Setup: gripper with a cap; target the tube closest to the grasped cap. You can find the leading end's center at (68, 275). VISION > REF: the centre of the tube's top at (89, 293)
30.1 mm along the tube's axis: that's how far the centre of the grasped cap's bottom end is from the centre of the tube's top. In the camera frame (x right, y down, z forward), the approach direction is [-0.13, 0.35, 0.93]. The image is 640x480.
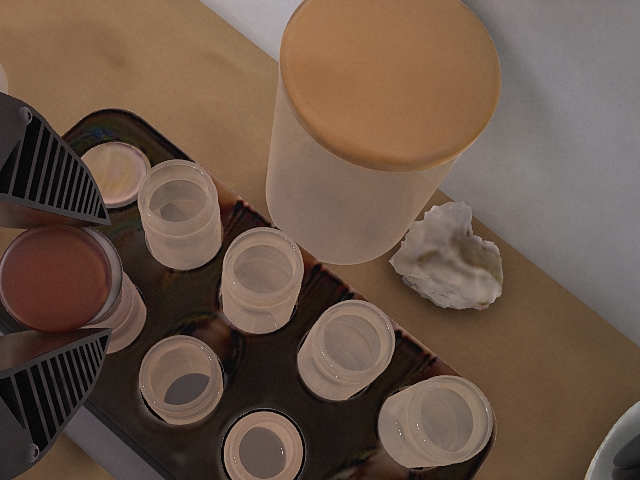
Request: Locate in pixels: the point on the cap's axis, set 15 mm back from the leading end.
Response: (54, 278)
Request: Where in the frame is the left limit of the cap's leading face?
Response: (11, 273)
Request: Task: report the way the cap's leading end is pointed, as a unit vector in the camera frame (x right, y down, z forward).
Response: [-0.14, 0.01, 0.99]
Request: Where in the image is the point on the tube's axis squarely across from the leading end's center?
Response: (67, 265)
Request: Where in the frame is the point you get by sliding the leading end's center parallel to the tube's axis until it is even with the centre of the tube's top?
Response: (89, 302)
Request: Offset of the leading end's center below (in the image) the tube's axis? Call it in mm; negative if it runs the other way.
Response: 3.1
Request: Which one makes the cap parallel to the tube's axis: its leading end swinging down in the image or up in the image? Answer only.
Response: down
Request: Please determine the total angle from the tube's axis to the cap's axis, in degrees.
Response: 20 degrees
